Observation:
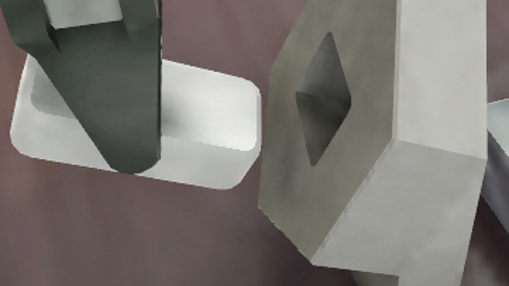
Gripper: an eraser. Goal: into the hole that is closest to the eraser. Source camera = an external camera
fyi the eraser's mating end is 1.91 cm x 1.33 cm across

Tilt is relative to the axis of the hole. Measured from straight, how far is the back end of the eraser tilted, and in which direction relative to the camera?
4°, away from the camera
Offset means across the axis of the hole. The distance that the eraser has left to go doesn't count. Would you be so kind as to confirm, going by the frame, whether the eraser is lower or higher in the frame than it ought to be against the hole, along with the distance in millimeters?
Lower, 11 mm
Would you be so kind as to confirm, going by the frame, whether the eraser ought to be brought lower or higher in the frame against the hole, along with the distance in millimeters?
Higher, 11 mm
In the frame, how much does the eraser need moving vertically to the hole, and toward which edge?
11 mm, toward the top edge
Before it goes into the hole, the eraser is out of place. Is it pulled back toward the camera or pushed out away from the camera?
Pushed out
